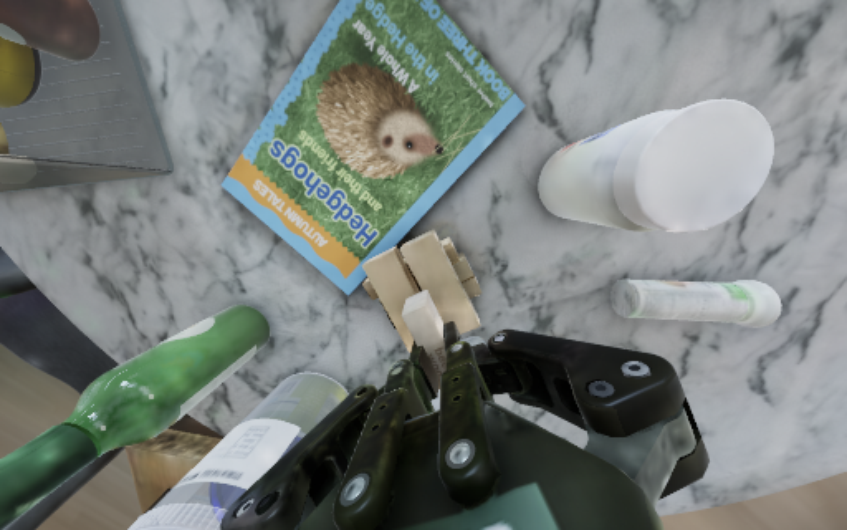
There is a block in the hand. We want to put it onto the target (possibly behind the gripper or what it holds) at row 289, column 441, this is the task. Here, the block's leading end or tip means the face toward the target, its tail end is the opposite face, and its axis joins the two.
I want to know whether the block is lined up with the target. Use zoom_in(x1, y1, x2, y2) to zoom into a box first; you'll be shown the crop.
zoom_in(300, 200, 580, 480)
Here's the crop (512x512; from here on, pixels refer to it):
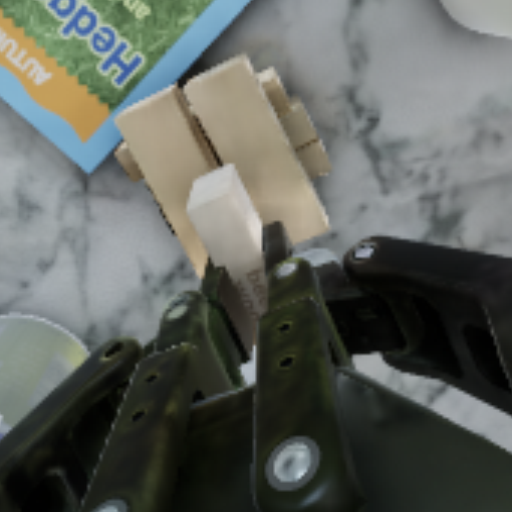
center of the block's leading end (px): (256, 260)
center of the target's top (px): (258, 162)
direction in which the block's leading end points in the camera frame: [0.05, -0.21, 0.98]

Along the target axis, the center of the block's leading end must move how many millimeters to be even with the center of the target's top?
Unclear from this far: about 8 to 26 mm. A closer look would settle it.
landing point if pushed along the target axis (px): (256, 236)
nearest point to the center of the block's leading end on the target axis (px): (258, 179)

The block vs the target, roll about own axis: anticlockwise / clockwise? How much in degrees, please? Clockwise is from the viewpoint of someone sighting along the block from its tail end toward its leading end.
3° clockwise

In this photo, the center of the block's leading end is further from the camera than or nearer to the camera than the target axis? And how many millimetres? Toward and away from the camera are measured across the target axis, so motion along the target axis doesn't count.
31.3 mm further

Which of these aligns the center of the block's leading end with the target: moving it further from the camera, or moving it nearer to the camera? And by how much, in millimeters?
31.3 mm nearer

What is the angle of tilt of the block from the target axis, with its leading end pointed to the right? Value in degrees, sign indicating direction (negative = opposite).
-1

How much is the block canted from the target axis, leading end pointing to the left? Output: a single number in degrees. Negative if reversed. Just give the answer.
1

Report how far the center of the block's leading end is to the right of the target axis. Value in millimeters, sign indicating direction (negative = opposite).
-0.4
